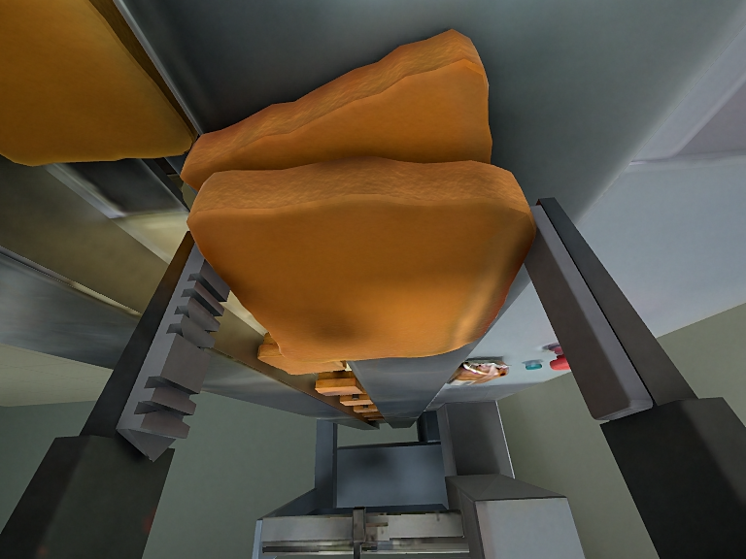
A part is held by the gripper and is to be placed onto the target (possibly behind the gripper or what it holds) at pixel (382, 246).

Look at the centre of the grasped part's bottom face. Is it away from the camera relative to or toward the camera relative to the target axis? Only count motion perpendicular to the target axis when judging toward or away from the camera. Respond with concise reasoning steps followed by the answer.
Leading end at x=375, y=278, target at x=382, y=246
Gap along the axis ≈ 5.8 mm
Pushed straight on, it lands at x=374, y=263
Its miss has a component of 16.1 px away from the camera
Scale that way ≈ 1.67 px/mm
Offset = 16.1 / 1.67 = 9.6 mm
Answer: away

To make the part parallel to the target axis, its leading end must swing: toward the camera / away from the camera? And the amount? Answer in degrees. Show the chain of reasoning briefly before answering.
If it were straight, the part would be seen about 61° from end-on
It's seen about 57° from end-on
Its rear end leans 61 - 57 = 4° toward the camera, so its leading end points away from the camera
Answer: toward, 4 deg

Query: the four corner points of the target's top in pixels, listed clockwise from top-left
x=170, y=176, x=501, y=40, x=496, y=285, x=343, y=314

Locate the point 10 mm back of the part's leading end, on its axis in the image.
x=377, y=304

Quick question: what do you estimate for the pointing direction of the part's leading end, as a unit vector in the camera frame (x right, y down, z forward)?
[-0.05, -0.84, 0.54]

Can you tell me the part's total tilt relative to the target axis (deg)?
4 deg

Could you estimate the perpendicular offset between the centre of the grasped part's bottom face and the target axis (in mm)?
10.1 mm
